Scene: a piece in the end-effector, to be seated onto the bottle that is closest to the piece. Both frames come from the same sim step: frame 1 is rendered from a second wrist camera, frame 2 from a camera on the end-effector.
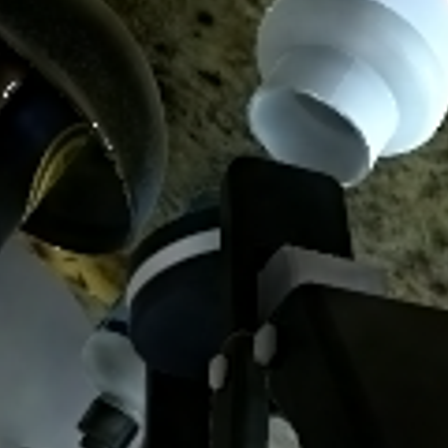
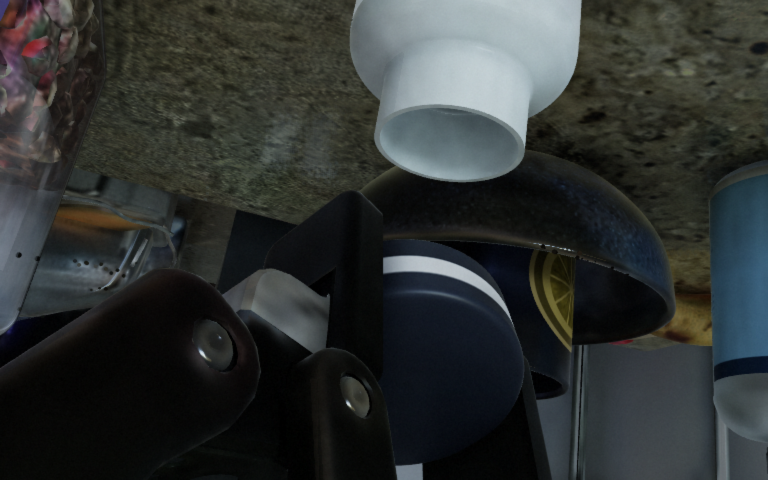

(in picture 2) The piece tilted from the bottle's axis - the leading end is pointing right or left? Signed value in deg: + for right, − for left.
-11
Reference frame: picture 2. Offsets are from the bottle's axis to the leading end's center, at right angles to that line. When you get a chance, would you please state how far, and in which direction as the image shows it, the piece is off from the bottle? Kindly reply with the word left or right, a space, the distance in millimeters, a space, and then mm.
left 4.7 mm
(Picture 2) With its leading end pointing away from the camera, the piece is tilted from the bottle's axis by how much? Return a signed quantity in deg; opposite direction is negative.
+37
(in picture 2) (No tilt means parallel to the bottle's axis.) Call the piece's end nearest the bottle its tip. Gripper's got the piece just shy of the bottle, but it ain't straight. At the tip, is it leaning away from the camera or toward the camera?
Away
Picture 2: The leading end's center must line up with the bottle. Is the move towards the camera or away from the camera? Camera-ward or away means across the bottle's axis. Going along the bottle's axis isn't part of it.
Away
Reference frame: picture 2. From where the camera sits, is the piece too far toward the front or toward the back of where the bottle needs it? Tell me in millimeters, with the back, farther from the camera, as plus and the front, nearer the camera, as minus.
-5.3 mm
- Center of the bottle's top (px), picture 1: (307, 139)
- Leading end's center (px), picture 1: (225, 269)
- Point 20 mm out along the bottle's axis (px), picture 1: (266, 201)
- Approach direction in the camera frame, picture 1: [0.53, -0.77, 0.37]
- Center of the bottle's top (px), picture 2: (448, 147)
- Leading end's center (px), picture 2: (397, 330)
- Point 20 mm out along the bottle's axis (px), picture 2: (436, 234)
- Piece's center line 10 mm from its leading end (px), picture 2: (402, 369)
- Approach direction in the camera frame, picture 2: [0.15, -0.92, 0.36]
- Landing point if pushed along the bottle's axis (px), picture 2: (427, 131)
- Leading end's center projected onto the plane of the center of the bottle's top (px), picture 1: (319, 124)
